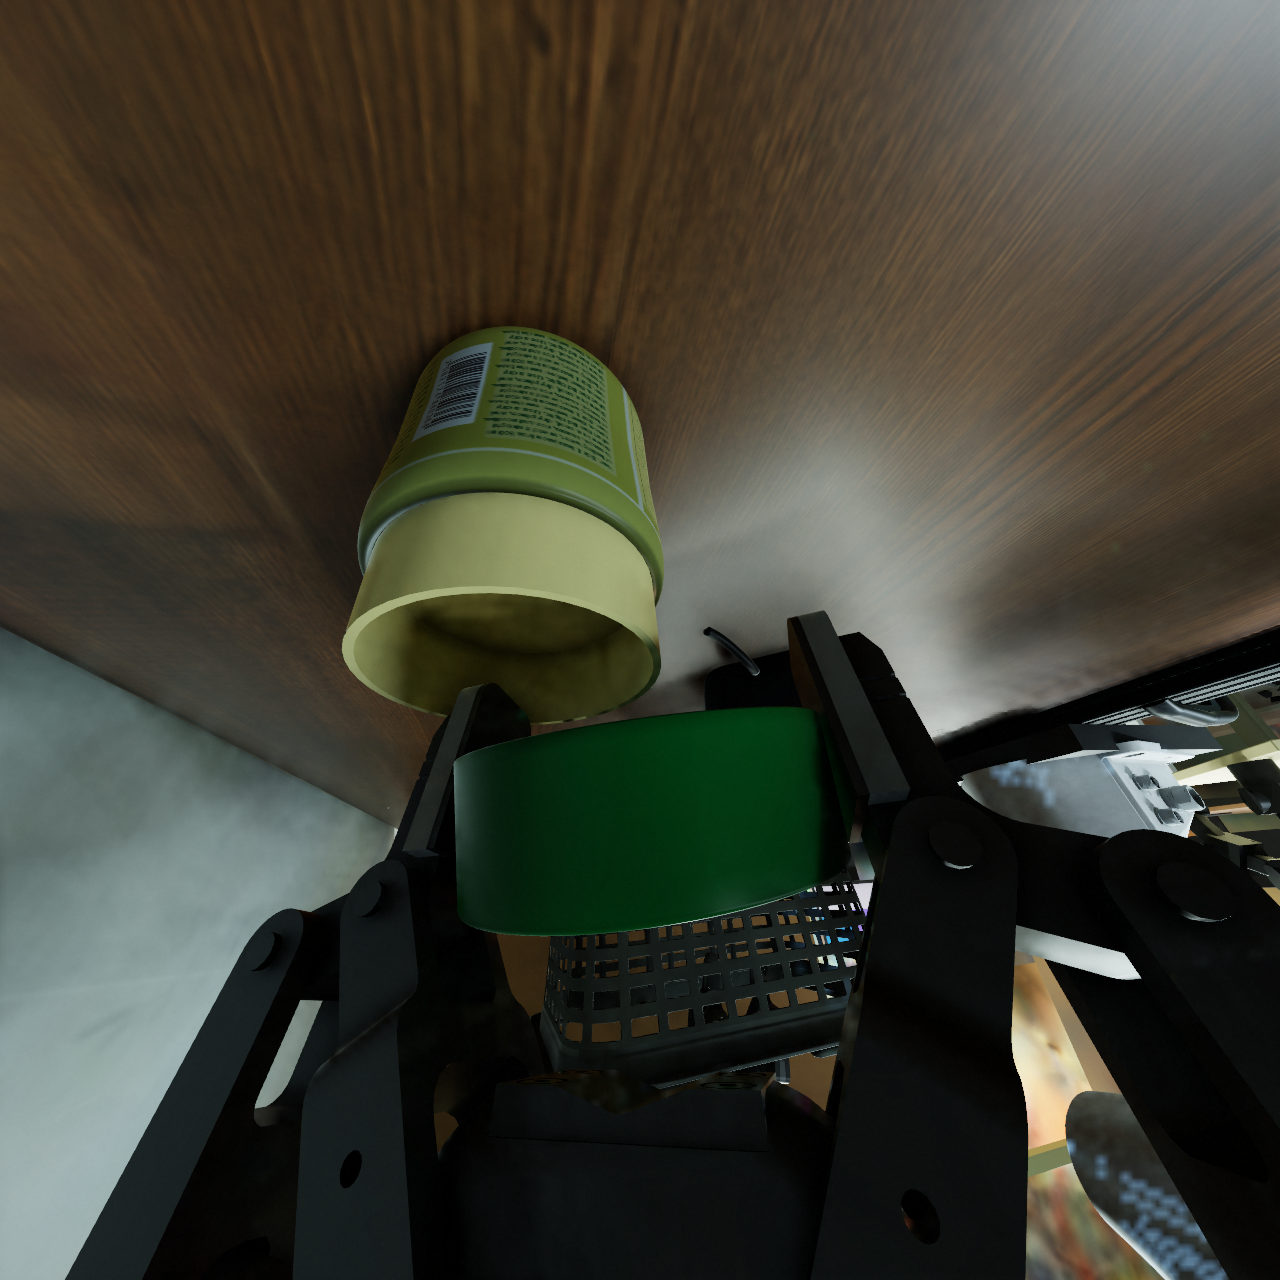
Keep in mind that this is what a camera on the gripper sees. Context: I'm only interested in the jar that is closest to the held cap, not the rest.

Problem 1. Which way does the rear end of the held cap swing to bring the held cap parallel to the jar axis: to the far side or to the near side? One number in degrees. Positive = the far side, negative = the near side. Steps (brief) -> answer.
If it were straight, the held cap would be seen about 74° from end-on
It's seen about 85° from end-on
Its rear end leans 85 - 74 = 11° to the far side, so its leading end points to the near side
Answer: -11
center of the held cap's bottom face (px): (639, 744)
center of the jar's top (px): (515, 676)
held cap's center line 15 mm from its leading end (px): (650, 825)
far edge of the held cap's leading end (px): (620, 759)
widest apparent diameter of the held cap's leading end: 368 px
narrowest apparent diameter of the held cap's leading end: 40 px
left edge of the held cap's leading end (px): (459, 766)
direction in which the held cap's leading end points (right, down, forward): [-0.13, -0.93, 0.33]
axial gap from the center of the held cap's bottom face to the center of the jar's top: 15.4 mm
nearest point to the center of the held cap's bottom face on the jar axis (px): (509, 749)
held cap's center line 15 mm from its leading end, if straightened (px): (645, 825)
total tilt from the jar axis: 11°
